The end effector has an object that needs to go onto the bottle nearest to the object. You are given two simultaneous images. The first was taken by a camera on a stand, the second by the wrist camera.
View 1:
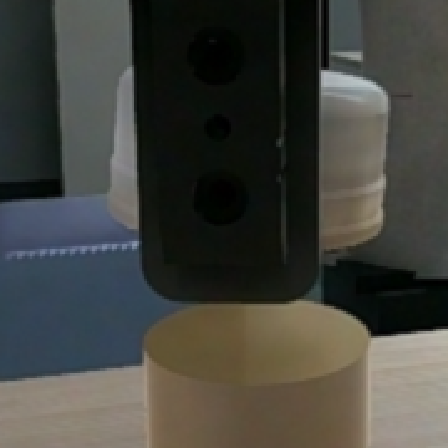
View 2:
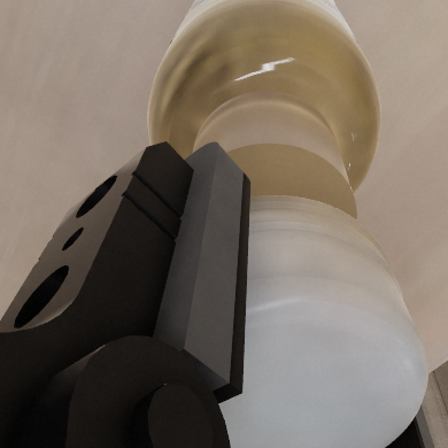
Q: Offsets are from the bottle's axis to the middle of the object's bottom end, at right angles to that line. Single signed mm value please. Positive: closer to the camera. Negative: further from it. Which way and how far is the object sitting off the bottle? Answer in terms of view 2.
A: -1.7
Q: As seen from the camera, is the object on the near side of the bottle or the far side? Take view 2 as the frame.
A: far
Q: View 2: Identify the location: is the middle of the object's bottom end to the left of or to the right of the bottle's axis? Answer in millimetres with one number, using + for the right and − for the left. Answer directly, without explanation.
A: -0.5
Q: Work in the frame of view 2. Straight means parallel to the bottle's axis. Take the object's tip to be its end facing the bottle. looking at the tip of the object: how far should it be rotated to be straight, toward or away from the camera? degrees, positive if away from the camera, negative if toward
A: -3.7°
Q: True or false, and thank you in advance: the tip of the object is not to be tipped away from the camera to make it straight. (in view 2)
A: True
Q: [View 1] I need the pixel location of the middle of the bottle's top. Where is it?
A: (257, 336)
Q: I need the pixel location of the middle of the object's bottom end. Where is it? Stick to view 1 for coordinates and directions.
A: (245, 213)
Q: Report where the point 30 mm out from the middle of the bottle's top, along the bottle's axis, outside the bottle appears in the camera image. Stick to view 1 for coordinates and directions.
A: (254, 146)
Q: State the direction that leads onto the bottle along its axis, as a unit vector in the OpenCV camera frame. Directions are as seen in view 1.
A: [0.01, 0.98, 0.19]
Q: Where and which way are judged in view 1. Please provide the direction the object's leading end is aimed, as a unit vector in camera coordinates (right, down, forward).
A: [-0.08, 0.98, 0.18]
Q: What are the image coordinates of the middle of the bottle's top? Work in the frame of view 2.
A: (267, 225)
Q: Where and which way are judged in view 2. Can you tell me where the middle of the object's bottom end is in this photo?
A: (267, 304)
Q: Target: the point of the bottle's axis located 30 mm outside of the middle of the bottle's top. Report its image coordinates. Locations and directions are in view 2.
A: (272, 344)
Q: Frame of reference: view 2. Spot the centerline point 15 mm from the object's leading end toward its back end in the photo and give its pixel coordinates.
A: (277, 375)
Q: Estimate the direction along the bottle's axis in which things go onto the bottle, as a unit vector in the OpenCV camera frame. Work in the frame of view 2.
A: [0.00, -0.63, 0.78]
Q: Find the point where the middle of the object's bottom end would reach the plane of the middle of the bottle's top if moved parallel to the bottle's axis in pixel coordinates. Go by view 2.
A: (265, 232)
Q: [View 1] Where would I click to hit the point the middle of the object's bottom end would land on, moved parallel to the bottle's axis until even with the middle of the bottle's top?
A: (247, 338)
